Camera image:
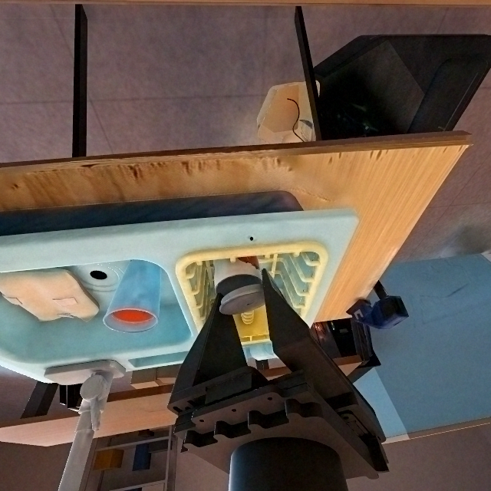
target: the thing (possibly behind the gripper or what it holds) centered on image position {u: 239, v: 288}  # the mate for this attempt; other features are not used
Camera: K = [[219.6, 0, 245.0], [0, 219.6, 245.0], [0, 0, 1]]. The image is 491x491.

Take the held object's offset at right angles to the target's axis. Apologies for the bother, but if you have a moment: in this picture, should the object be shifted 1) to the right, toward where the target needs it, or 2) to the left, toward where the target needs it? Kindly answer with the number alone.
2
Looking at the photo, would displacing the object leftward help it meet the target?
Yes
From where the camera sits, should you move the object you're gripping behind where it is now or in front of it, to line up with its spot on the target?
Behind
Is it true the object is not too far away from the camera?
Yes
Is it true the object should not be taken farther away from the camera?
No
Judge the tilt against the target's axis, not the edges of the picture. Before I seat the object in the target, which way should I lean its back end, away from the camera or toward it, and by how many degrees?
Toward the camera, by 12.7 degrees.
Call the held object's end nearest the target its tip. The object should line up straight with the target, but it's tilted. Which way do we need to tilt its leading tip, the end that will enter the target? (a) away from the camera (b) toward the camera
a
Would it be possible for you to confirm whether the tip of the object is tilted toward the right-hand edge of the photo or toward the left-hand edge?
It is tilted toward the left-hand edge.
